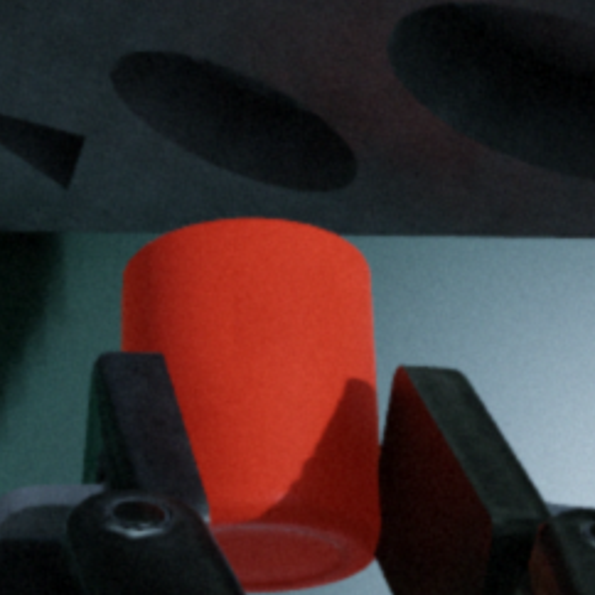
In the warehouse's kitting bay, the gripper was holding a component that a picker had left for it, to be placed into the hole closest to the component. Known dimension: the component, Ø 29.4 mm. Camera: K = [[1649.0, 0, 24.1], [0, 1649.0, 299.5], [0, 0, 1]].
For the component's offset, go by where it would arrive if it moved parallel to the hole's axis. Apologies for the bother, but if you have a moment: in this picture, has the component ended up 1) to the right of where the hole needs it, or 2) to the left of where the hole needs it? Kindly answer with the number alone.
1
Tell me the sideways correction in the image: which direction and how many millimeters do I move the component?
Left, 9 mm
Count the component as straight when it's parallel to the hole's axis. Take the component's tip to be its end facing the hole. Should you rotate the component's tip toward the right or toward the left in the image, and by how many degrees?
Toward the right, 22°
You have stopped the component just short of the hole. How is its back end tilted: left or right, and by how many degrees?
Right, 22°
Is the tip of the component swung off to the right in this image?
No.
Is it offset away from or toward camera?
Toward
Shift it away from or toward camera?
Away
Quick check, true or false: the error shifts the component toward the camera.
True
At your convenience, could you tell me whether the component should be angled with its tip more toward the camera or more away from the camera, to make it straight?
Toward
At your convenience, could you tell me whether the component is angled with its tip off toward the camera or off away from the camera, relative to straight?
Away
